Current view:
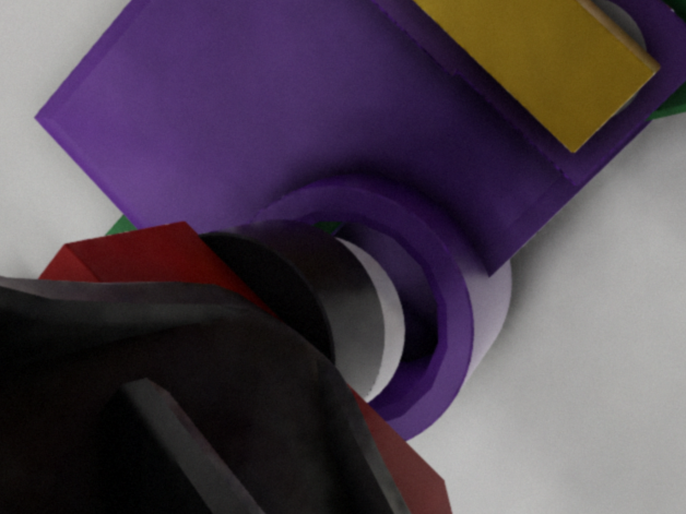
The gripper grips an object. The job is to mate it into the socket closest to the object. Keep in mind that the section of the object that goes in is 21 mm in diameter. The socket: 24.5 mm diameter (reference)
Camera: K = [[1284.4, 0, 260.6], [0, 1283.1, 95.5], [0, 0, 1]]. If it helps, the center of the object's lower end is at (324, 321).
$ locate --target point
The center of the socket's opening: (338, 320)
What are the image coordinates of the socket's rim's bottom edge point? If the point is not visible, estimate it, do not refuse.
(338, 424)
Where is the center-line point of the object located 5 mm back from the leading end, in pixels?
(309, 328)
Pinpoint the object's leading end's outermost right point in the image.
(407, 330)
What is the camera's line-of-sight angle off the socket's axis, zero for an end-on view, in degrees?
22.4
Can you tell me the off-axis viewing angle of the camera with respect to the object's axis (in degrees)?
23.0
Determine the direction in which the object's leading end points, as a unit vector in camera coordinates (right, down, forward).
[0.40, 0.00, 0.92]
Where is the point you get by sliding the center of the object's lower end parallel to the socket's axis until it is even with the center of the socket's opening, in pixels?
(346, 303)
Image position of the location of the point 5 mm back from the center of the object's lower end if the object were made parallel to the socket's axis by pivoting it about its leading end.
(311, 332)
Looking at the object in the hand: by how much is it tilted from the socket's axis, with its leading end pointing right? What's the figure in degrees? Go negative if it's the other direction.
3.4
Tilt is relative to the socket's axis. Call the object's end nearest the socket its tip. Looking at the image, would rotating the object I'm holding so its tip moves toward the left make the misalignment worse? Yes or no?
No
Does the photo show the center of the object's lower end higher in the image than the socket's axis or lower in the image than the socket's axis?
Higher
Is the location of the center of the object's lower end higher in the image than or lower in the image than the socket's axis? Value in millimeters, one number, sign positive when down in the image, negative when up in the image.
-2.2
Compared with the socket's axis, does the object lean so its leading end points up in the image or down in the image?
Down
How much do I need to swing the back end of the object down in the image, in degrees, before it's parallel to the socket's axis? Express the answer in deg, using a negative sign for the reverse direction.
4.8
